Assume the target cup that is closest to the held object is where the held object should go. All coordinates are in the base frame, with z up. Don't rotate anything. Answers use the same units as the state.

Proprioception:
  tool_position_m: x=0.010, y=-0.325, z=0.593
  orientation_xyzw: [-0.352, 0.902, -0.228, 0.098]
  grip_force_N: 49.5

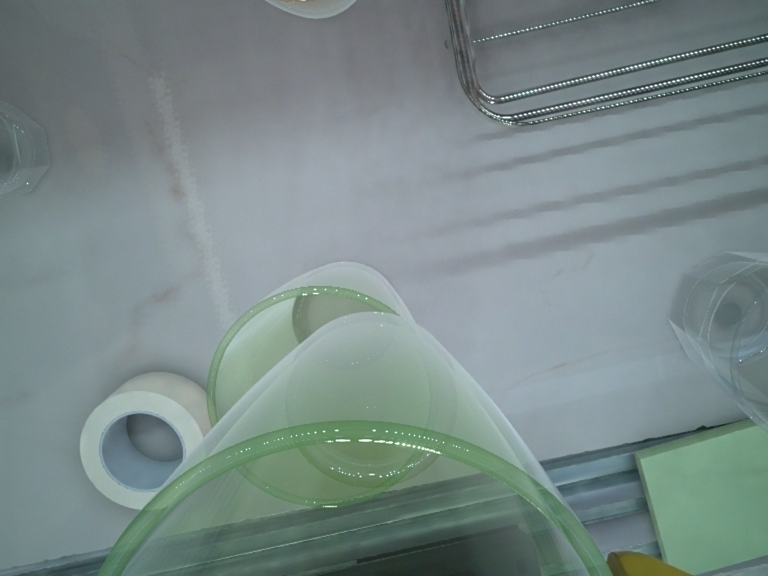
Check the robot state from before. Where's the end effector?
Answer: x=0.010, y=-0.325, z=0.593
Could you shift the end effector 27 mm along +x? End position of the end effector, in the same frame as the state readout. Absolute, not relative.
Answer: x=0.037, y=-0.325, z=0.593
